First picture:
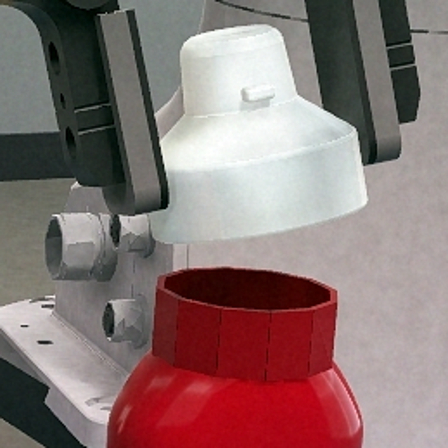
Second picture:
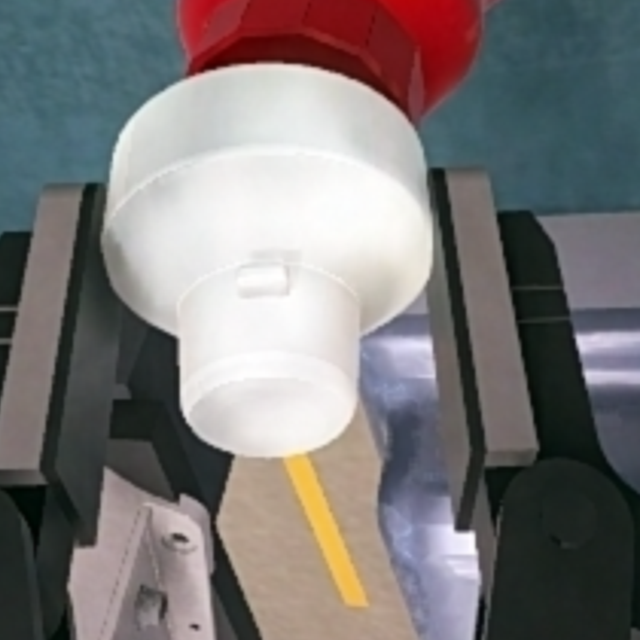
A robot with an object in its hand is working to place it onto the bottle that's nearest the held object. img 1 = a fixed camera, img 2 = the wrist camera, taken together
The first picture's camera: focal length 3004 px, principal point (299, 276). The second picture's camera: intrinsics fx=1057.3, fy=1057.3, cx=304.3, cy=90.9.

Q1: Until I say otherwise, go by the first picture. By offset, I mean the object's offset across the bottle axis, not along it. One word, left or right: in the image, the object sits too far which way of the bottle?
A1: right
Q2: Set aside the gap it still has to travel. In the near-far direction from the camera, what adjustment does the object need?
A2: Move it farther from the camera.
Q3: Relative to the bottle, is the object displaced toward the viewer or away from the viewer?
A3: Toward the viewer
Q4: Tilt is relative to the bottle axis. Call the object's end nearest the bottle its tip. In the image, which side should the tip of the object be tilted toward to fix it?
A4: Left
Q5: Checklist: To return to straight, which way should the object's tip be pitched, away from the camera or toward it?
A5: The tip should be pitched 3.0° away from the camera.
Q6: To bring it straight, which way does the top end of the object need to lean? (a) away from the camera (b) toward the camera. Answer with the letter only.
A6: b
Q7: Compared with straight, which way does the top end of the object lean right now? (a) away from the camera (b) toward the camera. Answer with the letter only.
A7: a
